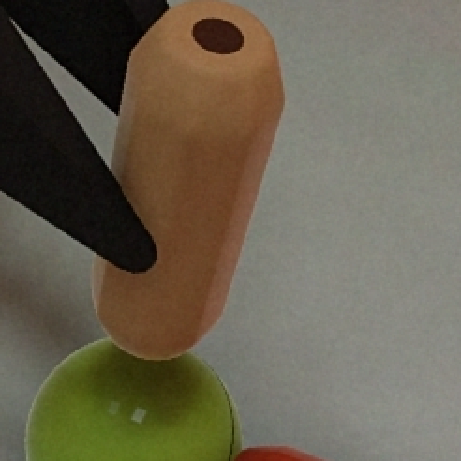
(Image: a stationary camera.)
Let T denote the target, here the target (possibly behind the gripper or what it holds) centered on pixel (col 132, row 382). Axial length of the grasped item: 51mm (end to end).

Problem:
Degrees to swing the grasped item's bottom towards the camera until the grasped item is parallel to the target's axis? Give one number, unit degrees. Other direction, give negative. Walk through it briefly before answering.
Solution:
If it were straight, the grasped item would be seen about 37° from end-on
It's seen about 41° from end-on
Its rear end leans 41 - 37 = 4° farther from the camera, so its bottom points closer to the camera
Answer: -4
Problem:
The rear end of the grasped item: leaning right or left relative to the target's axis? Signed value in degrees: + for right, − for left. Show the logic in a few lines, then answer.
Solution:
Bottom at [149, 326]
50 mm back along its center line: [216, 39]
If it were straight, that would be at [146, 53]
The difference has a component of 71.2 px right
At about 8.94 px/mm, that's 71.2 / 8.94 = 8.0 mm
Its rear end leans asin(8.0 / 50) = 9° that way, so its bottom points left
Answer: 9
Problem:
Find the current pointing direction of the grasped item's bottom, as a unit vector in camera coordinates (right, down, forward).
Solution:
[-0.20, 0.52, 0.83]
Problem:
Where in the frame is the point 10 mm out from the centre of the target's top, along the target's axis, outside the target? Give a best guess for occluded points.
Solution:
[131, 342]
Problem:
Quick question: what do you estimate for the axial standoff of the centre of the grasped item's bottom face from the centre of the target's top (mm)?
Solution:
13.7
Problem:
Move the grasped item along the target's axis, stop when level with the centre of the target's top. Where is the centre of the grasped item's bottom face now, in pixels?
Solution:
[150, 382]
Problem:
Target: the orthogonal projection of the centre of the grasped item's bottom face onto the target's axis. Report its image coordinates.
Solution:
[131, 326]
